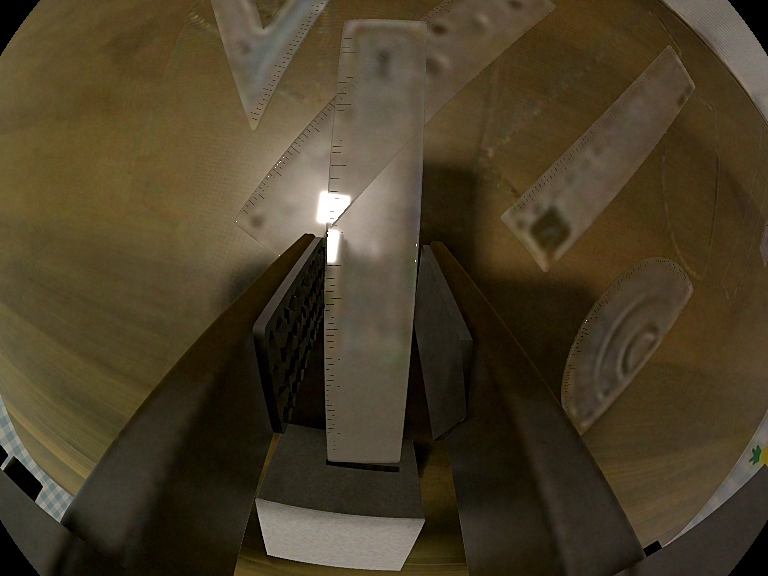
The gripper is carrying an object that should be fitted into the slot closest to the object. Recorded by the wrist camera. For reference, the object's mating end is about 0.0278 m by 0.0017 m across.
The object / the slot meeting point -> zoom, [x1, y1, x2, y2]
[190, 206, 560, 576]
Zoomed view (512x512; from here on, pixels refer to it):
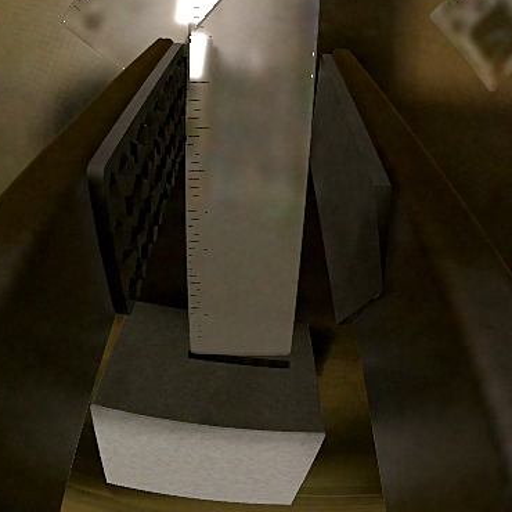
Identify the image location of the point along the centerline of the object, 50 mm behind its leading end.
(245, 192)
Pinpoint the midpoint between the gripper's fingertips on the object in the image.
(249, 100)
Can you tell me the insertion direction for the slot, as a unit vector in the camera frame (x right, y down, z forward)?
[-0.15, 0.96, 0.24]
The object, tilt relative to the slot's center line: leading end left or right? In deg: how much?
Right, 6°
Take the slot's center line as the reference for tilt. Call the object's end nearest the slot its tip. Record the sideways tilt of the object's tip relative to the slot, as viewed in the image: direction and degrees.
Right, 6°
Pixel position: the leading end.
(239, 354)
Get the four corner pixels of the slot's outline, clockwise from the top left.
(188, 349), (290, 360), (290, 369), (186, 358)
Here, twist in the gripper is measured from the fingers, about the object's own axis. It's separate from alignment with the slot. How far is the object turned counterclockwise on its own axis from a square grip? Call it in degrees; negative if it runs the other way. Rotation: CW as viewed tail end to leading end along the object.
0
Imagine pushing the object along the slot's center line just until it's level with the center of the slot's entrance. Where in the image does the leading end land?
(238, 361)
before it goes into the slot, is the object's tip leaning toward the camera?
yes
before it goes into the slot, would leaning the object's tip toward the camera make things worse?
yes
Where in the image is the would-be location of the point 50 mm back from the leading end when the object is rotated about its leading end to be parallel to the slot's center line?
(267, 199)
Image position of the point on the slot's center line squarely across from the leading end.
(240, 353)
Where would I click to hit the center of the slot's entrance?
(239, 360)
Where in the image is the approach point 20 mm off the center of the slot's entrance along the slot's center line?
(248, 310)
